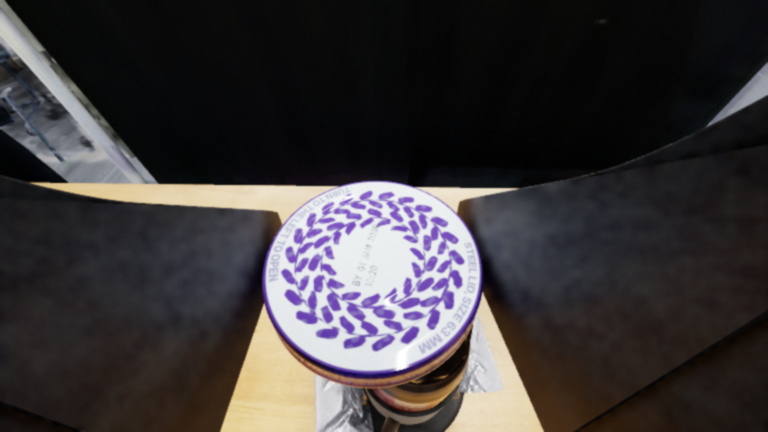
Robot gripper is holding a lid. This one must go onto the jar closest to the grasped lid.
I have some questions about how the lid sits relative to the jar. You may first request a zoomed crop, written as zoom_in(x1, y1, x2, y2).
zoom_in(250, 42, 640, 432)
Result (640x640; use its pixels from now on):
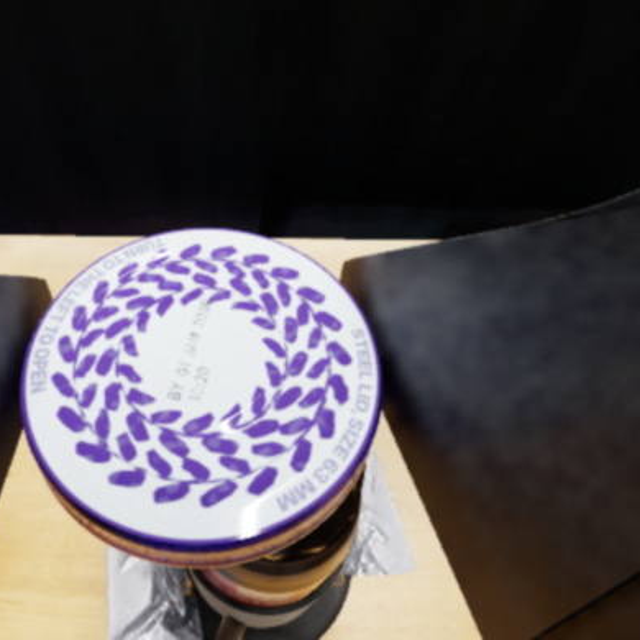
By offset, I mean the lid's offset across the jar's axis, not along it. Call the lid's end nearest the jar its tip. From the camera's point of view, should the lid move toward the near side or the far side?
Toward the far side.
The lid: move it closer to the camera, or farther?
Farther
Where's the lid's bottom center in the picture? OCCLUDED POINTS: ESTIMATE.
[203, 374]
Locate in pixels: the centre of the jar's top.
[276, 455]
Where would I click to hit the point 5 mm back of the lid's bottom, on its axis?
[202, 361]
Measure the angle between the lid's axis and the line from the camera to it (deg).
29
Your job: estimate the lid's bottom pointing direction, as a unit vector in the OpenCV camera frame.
[0.01, 0.63, 0.77]
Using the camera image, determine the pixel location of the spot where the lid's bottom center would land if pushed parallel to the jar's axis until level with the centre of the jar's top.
[211, 491]
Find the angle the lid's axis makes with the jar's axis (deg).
1
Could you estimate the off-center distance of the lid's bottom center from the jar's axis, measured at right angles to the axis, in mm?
25
